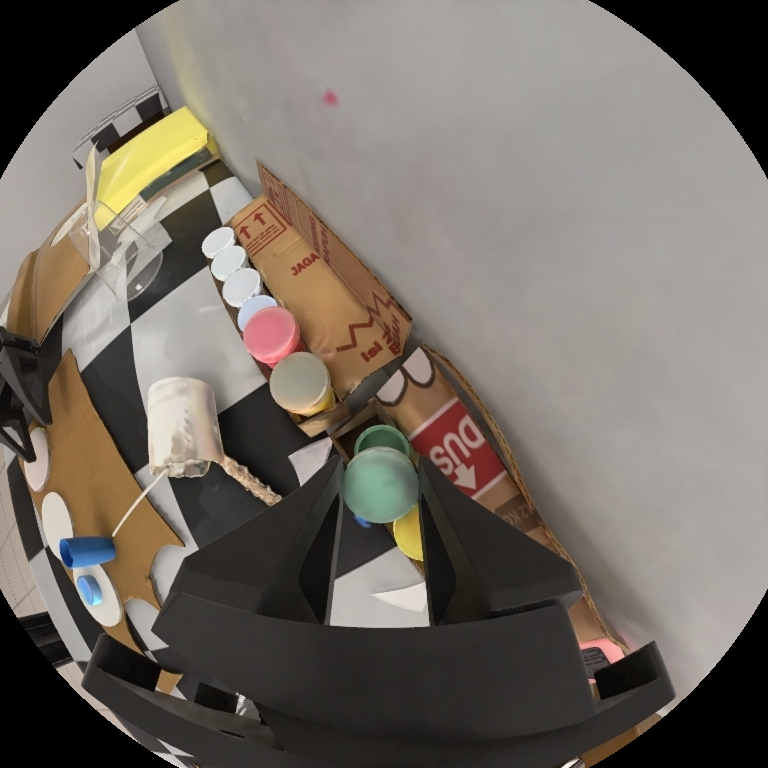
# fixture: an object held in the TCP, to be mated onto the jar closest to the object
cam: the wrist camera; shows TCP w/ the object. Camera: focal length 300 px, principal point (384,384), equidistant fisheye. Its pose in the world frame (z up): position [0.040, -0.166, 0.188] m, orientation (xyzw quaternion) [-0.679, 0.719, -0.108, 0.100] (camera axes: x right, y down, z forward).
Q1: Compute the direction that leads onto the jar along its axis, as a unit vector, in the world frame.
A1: [0.00, 0.00, -1.00]
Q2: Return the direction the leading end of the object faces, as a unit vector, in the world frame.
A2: [0.25, -0.01, -0.97]
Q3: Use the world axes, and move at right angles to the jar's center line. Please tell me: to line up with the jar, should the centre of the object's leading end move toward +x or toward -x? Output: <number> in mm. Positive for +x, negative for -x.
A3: 13.5
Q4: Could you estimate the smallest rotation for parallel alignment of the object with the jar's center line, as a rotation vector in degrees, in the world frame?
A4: [1, 14, 0]
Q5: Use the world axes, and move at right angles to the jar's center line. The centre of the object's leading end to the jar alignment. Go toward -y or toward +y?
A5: -y
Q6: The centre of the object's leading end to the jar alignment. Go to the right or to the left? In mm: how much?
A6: right, 0.4 mm
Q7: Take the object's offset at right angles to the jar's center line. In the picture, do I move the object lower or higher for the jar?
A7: Move it higher in the picture.
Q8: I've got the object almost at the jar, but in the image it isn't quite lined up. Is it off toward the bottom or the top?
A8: bottom
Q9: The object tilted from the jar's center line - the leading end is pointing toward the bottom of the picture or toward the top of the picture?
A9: up
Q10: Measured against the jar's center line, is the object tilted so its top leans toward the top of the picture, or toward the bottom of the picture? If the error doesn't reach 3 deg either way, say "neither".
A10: down
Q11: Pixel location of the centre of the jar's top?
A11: (381,451)
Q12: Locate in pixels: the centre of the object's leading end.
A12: (380,482)
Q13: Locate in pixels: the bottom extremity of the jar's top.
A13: (381,479)
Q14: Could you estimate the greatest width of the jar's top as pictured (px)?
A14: 55 px
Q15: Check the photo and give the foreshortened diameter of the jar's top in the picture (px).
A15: 54 px
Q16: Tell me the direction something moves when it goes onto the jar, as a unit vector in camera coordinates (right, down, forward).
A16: [0.00, 0.29, 0.96]
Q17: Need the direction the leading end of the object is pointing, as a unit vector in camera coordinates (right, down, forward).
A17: [0.00, 0.04, 1.00]
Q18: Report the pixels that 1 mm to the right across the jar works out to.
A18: 2.2
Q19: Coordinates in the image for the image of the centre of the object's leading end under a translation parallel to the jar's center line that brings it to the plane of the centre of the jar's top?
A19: (380,481)
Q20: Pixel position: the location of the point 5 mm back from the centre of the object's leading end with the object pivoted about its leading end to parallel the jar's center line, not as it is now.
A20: (380,482)
